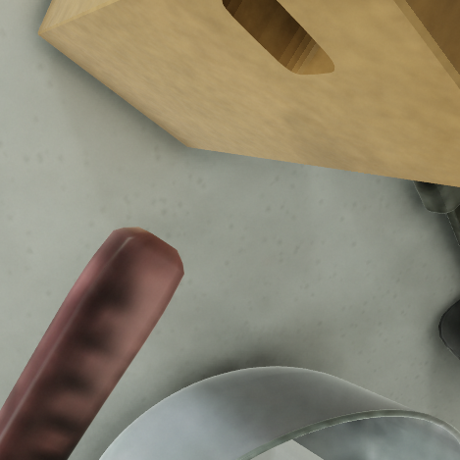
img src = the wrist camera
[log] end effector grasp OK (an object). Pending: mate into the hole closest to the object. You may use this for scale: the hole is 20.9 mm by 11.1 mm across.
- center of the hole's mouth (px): (278, 35)
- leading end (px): (156, 237)
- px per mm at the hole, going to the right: 6.4
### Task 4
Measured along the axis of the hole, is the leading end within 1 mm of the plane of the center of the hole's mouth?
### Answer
no
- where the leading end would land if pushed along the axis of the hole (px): (269, 52)
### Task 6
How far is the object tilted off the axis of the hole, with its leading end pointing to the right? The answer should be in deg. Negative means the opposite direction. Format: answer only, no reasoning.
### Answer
-0.1
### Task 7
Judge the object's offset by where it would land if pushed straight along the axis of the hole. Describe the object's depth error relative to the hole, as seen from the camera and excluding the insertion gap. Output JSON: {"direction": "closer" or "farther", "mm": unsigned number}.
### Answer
{"direction": "farther", "mm": 6.2}
